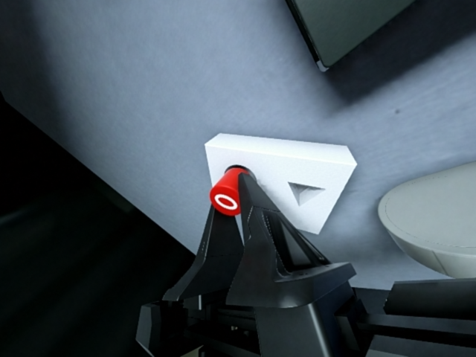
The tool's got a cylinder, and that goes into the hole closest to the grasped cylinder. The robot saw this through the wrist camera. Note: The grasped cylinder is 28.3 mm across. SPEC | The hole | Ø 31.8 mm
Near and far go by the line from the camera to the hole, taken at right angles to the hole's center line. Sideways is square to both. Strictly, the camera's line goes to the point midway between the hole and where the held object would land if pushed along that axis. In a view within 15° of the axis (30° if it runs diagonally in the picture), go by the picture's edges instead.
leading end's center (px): [239, 181]
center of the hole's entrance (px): [239, 179]
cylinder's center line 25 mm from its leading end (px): [227, 199]
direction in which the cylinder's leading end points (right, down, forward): [0.35, -0.50, 0.79]
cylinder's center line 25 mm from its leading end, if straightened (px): [227, 201]
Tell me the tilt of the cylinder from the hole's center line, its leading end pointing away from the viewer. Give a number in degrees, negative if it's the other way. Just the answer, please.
4
